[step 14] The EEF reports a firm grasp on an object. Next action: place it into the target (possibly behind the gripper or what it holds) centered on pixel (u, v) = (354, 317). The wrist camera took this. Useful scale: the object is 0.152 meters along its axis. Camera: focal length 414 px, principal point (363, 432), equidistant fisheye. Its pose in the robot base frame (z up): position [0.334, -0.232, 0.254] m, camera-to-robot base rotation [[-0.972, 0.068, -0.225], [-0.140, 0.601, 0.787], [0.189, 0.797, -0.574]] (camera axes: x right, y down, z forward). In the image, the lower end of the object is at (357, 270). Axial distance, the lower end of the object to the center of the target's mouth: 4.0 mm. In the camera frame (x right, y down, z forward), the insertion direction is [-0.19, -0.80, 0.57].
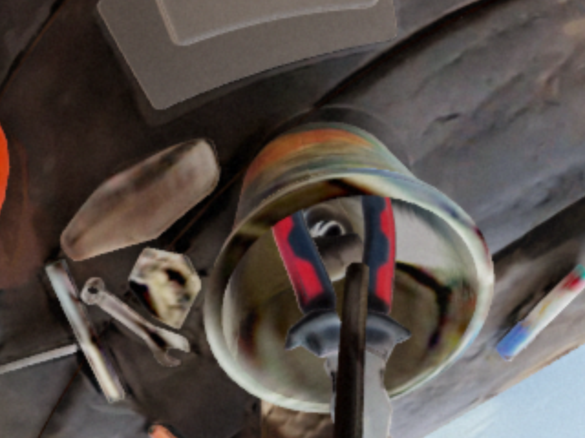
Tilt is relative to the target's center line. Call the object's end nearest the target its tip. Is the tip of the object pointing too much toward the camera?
Yes
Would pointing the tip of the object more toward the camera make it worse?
Yes
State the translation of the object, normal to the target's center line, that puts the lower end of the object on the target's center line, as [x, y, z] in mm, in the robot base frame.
[-2.5, 22.8, 0.0]
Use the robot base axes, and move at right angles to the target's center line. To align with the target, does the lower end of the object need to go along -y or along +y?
+y
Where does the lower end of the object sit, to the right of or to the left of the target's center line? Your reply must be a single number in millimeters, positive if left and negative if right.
-6.0
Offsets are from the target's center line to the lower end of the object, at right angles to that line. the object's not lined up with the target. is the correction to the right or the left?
to the left
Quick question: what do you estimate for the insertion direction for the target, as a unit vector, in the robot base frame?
[0.00, 0.00, -1.00]
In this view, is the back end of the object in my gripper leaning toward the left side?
Yes
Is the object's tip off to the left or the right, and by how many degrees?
The right, 14°
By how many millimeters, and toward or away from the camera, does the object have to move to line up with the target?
22.1 mm away from the camera.
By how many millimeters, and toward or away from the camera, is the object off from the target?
22.1 mm toward the camera.
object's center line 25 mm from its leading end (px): (355, 329)
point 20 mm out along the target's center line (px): (364, 353)
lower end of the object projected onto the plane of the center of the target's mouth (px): (355, 264)
